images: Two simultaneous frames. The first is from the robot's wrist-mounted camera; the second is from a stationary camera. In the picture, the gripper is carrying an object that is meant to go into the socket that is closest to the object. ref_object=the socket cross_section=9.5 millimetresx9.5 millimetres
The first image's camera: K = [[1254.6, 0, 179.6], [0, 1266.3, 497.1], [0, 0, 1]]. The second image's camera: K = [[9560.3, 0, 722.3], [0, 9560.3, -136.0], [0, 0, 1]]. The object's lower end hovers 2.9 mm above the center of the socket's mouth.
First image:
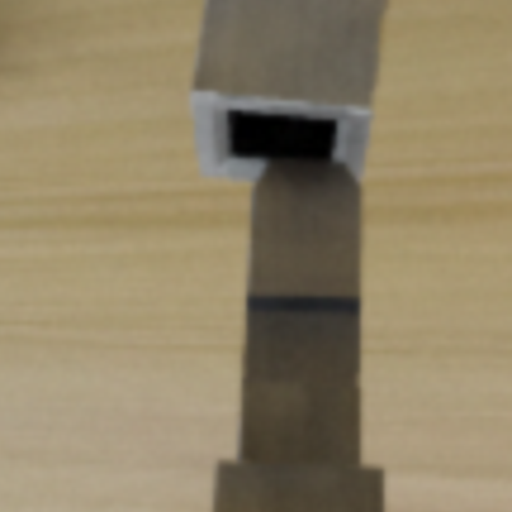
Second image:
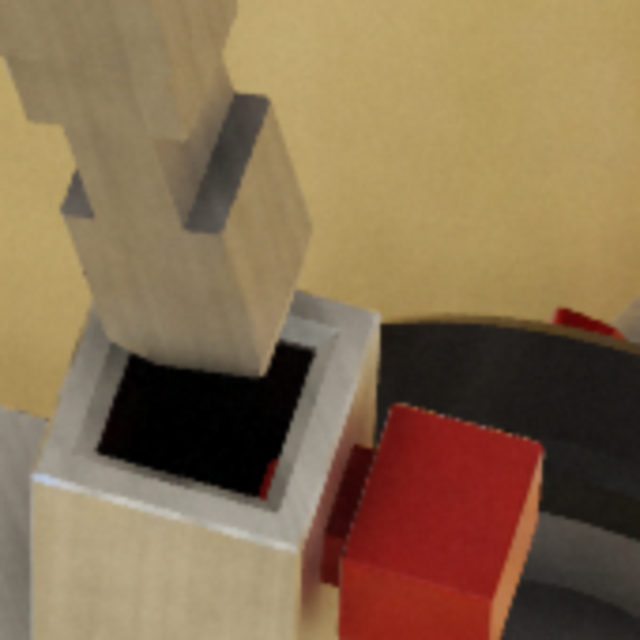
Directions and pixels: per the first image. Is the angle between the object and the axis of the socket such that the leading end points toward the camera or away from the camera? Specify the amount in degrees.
Away, 15°
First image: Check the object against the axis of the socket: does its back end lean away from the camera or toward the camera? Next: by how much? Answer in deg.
Toward, 15°
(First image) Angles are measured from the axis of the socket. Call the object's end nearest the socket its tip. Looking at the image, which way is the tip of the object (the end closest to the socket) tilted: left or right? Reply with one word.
left
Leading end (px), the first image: (306, 183)
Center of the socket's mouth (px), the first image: (279, 147)
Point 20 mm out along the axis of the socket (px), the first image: (248, 368)
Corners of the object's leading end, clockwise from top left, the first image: (264, 152), (351, 154), (345, 211), (263, 209)
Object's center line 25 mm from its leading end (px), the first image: (298, 437)
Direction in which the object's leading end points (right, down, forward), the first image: [0.07, -0.89, 0.45]
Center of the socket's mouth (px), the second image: (206, 392)
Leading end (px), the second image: (225, 325)
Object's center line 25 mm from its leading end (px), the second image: (124, 37)
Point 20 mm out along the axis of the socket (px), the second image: (211, 217)
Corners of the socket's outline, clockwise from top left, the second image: (142, 284), (326, 336), (270, 501), (84, 449)
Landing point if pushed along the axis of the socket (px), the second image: (225, 350)
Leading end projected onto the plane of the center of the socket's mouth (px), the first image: (310, 151)
